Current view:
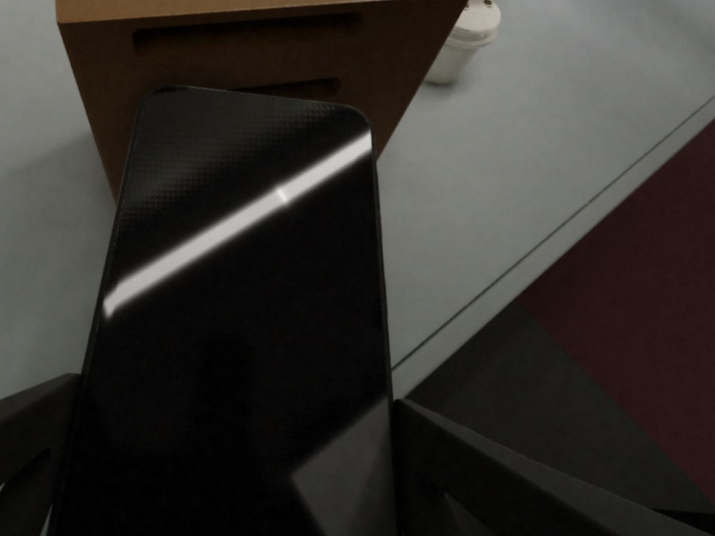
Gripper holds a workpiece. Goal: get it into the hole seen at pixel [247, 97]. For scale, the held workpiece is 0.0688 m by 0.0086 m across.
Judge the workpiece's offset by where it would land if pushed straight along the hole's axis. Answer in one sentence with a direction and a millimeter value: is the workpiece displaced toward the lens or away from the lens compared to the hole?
It is displaced 12.0 mm toward the lens.
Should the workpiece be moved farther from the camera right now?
Yes
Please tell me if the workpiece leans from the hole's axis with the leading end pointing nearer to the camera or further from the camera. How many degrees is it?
Nearer, 1°
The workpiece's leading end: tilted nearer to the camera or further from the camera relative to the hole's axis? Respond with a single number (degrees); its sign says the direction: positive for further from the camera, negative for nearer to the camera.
-1
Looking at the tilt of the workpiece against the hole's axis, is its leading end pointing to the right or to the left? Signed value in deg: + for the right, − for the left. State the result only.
20
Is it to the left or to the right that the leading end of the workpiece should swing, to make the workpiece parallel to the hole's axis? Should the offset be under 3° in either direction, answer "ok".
Left
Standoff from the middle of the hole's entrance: 13.7 mm
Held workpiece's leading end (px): (260, 100)
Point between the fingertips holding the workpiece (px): (238, 413)
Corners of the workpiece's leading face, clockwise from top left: (161, 79), (359, 103), (350, 119), (163, 97)
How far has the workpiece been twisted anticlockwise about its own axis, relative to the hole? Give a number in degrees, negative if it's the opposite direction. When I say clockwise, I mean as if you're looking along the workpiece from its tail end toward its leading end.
1
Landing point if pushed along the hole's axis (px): (248, 69)
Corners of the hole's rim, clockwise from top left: (141, 99), (344, 76), (337, 95), (144, 120)
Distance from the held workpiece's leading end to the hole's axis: 12.5 mm
